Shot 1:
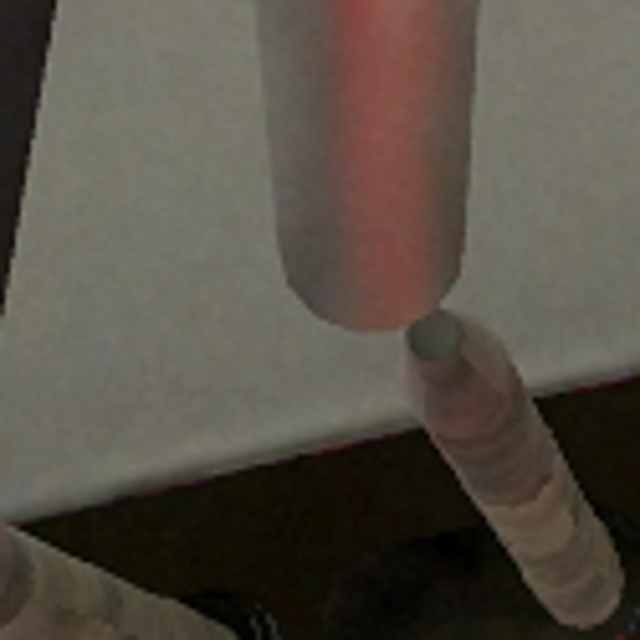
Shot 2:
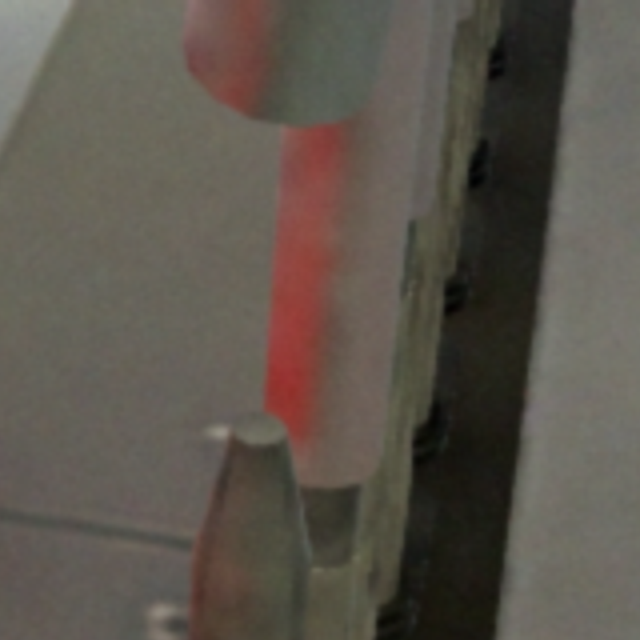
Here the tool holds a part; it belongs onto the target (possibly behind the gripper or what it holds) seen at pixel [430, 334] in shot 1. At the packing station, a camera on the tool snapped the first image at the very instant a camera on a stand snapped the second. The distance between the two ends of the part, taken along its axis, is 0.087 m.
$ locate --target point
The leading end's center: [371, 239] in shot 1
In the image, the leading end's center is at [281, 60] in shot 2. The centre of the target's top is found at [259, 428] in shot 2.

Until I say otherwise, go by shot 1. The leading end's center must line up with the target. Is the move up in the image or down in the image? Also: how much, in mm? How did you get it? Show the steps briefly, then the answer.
Leading end at [371, 239], target at [430, 334]
Gap along the axis ≈ 28.0 mm
Pushed straight on, it lands at [430, 335]
Its miss has a component of 0.7 px down in the image
Scale that way ≈ 14.04 px/mm
Offset = 0.7 / 14.04 = 0.0 mm
Answer: 0.0 mm
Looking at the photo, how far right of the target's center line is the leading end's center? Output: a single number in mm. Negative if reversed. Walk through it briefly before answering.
Leading end at [371, 239], target at [430, 334]
Gap along the axis ≈ 28.0 mm
Pushed straight on, it lands at [430, 335]
Its miss has a component of 0.4 px left
Scale that way ≈ 13.18 px/mm
Offset = 0.4 / 13.18 = 0.0 mm
Answer: 0.0
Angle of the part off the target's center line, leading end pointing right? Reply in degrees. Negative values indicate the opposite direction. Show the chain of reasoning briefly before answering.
Leading end at [371, 239]
20 mm back along its center line: [368, 94]
If it were straight, that would be at [316, 148]
The difference has a component of 50.9 px right
At about 17.25 px/mm, that's 50.9 / 17.25 = 3.0 mm
Its upper end leans asin(3.0 / 20) = 9° that way, so its leading end points left
Answer: -9
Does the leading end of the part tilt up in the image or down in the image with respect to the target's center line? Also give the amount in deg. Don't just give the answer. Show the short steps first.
Leading end at [371, 239]
20 mm back along its center line: [368, 94]
If it were straight, that would be at [316, 148]
The difference has a component of 54.2 px up in the image
At about 17.52 px/mm, that's 54.2 / 17.52 = 3.1 mm
Its upper end leans asin(3.1 / 20) = 9° that way, so its leading end points down in the image
Answer: down, 9 degrees
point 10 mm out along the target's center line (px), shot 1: [411, 303]
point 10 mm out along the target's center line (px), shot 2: [266, 308]
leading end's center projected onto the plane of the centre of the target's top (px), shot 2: [258, 427]
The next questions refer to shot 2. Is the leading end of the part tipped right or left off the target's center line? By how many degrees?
left, 6 degrees
